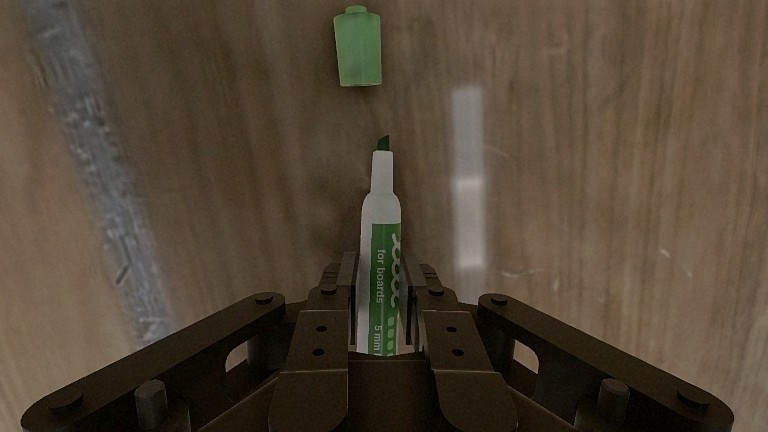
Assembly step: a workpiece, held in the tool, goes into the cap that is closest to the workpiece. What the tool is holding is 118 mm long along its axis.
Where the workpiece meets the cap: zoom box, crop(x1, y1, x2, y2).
crop(280, 30, 470, 220)
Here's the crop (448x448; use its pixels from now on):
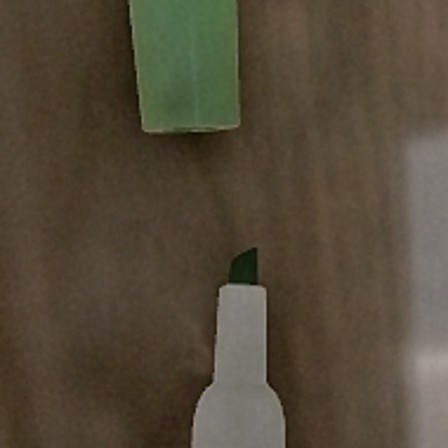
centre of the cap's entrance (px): (191, 128)
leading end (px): (248, 247)
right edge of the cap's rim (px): (221, 127)
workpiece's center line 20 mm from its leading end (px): (245, 365)
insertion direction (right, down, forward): [-0.05, -0.96, -0.28]
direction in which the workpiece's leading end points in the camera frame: [0.03, -1.00, -0.10]
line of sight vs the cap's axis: 86°
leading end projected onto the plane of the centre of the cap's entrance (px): (242, 127)
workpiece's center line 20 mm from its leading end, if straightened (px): (254, 362)
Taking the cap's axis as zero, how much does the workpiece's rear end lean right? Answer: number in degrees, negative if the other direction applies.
-5
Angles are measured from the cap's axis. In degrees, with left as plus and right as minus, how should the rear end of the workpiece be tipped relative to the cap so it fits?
-5°
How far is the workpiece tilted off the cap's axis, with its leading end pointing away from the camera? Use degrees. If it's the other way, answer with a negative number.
10
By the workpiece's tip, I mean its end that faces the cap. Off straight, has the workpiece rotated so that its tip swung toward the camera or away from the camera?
Away from the camera
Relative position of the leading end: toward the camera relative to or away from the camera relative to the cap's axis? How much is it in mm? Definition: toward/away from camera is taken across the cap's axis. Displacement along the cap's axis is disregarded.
Can't tell exactly from this view: somewhere between 7.0 mm toward and 15.0 mm away. A closer look or another angle would help.
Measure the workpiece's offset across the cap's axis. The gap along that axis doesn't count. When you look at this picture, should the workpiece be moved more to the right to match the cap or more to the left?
left
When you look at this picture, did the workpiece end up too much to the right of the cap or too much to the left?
right
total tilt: 12°
